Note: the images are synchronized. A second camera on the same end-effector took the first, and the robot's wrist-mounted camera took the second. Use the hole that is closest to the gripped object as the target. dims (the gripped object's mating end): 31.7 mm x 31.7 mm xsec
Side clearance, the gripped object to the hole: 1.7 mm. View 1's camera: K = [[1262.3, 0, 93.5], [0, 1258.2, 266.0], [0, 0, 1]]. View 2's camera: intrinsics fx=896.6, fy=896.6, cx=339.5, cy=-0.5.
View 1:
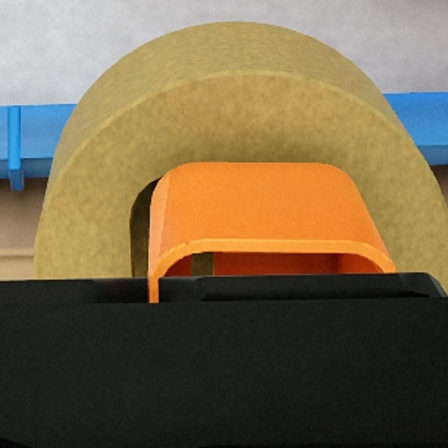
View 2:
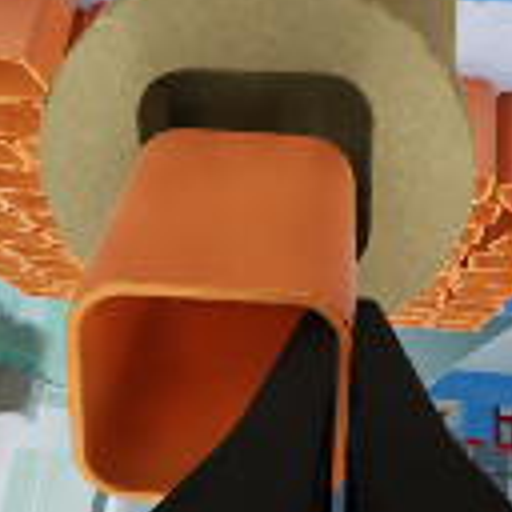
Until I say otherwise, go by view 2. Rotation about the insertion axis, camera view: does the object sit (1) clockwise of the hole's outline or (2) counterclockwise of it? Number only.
1

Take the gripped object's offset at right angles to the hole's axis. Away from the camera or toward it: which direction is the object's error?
Away from the camera.

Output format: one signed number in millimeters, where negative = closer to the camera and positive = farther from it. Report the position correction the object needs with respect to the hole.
-5.2

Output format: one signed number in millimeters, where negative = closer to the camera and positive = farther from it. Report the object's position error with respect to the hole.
5.2
